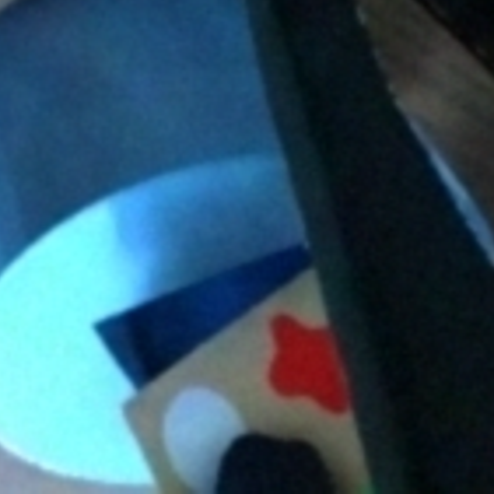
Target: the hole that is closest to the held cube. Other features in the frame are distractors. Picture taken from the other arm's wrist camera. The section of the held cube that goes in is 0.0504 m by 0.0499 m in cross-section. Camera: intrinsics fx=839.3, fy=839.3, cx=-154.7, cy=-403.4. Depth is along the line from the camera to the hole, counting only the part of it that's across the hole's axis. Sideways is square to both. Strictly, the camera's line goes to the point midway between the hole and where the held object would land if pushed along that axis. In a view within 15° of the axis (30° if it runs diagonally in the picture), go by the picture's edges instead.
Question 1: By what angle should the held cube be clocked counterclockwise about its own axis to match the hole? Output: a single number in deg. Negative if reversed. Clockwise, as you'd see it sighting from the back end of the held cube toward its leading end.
1

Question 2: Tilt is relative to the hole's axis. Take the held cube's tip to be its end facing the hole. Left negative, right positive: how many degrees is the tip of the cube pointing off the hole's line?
-13°

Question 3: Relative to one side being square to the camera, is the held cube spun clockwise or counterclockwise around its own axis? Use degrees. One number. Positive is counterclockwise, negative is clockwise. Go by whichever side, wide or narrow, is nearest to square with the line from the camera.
-1
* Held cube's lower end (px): (244, 384)
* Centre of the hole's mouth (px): (230, 340)
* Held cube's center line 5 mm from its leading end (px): (260, 411)
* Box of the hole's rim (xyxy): [87, 239, 365, 428]
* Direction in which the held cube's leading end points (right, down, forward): [-0.27, -0.27, 0.92]
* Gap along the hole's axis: 8 mm
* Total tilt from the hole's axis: 13°
